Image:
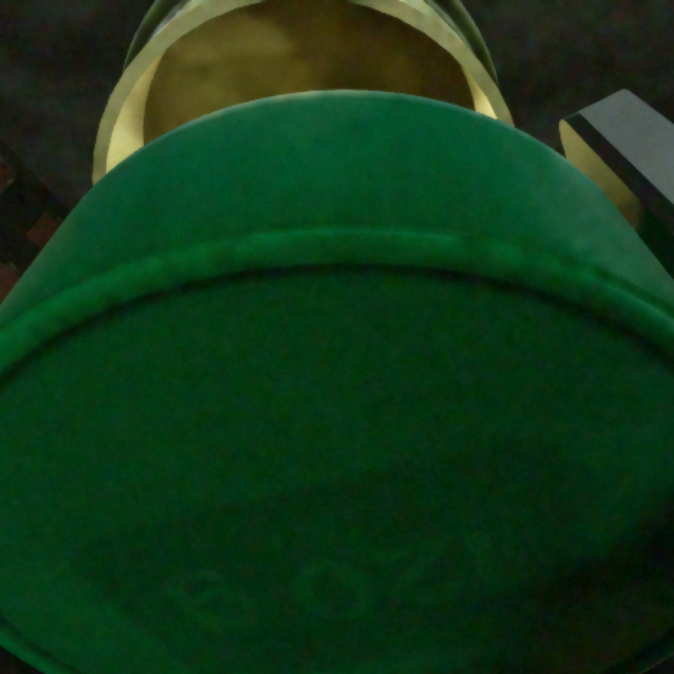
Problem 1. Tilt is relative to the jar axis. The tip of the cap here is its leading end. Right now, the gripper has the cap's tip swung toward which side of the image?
Right

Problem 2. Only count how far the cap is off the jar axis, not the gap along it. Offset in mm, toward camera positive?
-7 mm

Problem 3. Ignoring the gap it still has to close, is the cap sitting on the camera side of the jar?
No

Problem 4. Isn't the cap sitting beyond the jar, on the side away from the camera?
Yes

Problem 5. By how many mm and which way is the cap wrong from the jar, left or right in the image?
4 mm right

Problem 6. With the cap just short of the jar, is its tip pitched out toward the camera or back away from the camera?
Back away from the camera

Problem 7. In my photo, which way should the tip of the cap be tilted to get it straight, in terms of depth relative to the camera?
Toward the camera
